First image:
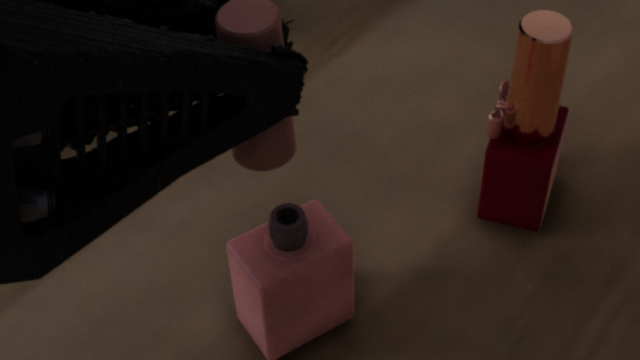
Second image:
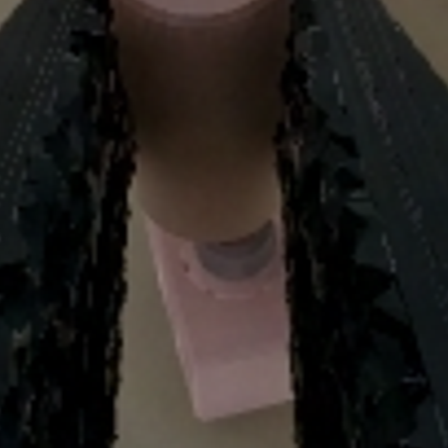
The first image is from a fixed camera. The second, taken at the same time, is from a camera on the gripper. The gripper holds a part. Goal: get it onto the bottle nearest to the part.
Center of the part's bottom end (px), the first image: x=264, y=147
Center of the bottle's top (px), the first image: x=287, y=216
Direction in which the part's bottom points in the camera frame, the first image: [0.05, 0.68, 0.73]
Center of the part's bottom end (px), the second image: x=210, y=171
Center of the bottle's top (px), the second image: x=234, y=224
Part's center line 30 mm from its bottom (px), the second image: x=202, y=33
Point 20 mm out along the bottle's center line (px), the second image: x=233, y=162
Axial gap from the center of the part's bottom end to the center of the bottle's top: 26.5 mm
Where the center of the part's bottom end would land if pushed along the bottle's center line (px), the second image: x=215, y=254
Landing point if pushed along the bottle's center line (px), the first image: x=270, y=213
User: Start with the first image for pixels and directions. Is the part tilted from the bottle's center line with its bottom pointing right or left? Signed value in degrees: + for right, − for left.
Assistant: 1
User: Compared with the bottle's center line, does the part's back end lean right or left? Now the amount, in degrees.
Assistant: Left, 1 degree
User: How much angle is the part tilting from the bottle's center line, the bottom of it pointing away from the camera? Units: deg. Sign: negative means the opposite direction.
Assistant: 0
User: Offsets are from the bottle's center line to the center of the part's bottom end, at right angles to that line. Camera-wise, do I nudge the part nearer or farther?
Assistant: nearer
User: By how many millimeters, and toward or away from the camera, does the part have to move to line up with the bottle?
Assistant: 1.5 mm toward the camera.
